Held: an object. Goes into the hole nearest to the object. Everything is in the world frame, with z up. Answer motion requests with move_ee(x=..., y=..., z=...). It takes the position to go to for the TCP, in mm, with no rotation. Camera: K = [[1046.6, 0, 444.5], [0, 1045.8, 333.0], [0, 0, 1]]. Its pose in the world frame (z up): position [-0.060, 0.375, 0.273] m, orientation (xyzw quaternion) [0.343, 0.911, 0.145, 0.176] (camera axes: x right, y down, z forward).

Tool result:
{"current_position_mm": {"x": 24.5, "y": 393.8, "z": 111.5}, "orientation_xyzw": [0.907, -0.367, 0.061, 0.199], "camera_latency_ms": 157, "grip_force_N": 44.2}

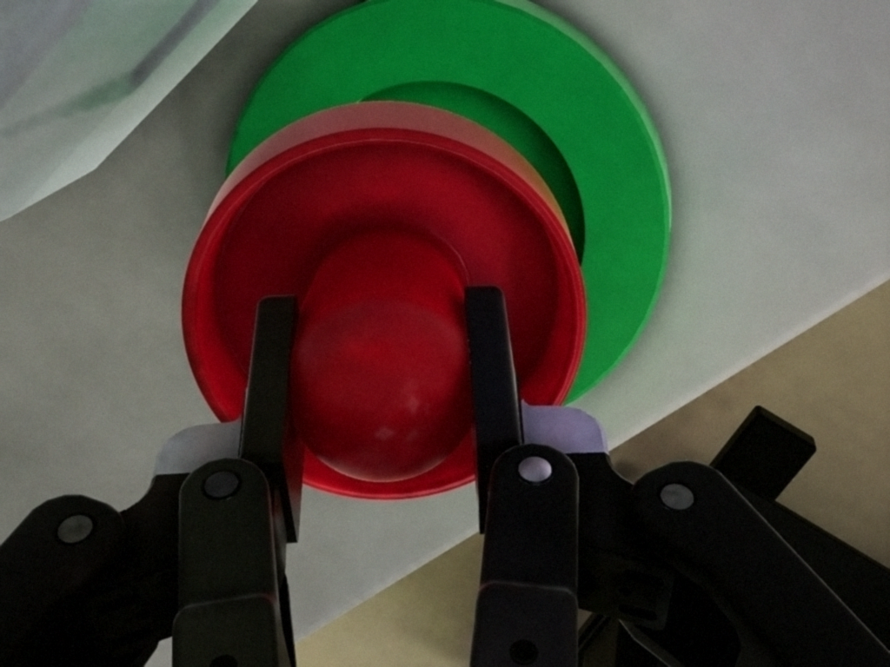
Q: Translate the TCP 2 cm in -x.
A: move_ee(x=4.5, y=393.8, z=111.5)
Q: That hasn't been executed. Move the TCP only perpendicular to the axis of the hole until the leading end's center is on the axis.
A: move_ee(x=35.5, y=396.6, z=111.5)
